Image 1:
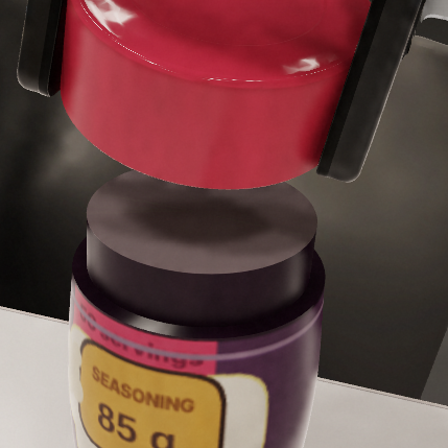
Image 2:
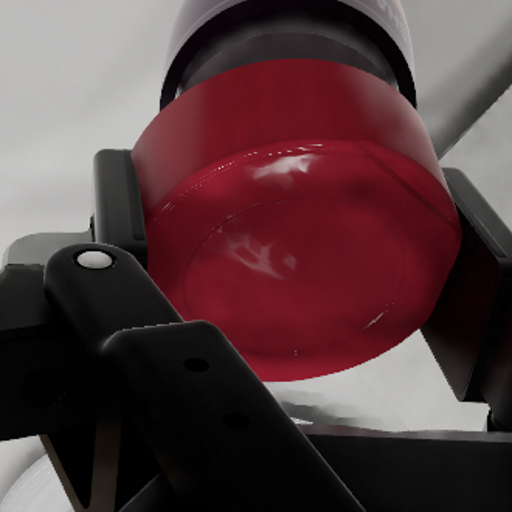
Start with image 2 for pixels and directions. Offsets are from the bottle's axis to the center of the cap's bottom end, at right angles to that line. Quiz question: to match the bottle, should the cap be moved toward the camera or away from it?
Away from it
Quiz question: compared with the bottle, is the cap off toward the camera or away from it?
Toward it
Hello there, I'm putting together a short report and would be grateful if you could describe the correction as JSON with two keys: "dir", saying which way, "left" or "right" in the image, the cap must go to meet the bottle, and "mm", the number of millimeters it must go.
{"dir": "right", "mm": 1}
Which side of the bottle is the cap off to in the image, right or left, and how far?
Left, 1 mm
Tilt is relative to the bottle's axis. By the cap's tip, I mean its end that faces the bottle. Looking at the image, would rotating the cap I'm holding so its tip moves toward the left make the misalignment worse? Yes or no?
Yes
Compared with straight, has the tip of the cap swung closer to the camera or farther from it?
closer
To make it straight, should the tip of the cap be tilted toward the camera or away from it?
The tip should be tilted 12° away from the camera.
